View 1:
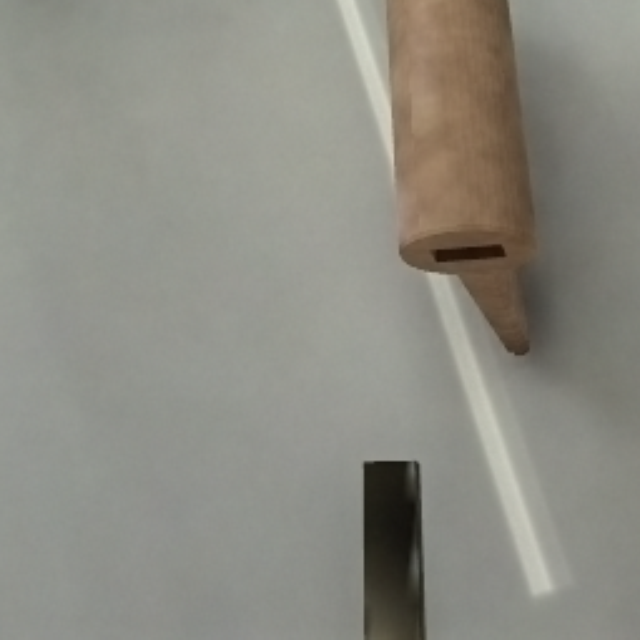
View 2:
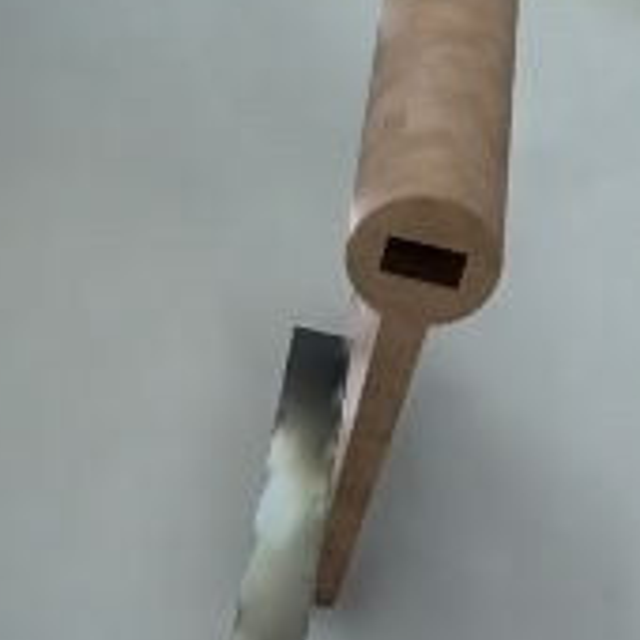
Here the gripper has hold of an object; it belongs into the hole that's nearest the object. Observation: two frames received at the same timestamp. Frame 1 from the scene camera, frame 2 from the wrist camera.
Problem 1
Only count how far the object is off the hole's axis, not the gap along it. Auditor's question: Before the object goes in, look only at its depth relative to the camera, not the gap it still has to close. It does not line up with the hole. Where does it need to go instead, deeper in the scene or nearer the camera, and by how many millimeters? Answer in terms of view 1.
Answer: Deeper in the scene, 2.5 mm
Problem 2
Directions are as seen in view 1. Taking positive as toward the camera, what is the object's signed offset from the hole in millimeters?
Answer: +2.5 mm
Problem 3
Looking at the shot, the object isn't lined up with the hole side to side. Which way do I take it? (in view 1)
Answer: Right
